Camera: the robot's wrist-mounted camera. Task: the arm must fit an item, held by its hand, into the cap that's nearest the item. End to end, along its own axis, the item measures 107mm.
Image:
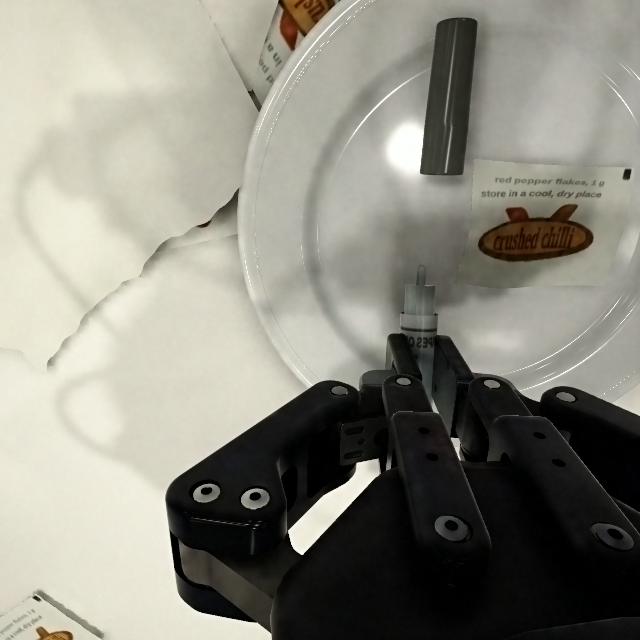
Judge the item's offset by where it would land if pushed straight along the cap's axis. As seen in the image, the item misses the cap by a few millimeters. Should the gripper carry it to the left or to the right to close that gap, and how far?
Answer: To the right, 3.7 mm

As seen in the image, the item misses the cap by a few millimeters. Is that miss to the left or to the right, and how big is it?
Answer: To the left, 3.7 mm

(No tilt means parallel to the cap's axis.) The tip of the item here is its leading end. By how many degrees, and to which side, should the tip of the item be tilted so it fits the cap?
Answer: 2° to the right

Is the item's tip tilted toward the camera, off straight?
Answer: No.

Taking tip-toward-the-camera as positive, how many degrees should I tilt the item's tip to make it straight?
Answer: 13 degrees

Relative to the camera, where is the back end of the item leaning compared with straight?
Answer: Toward the camera
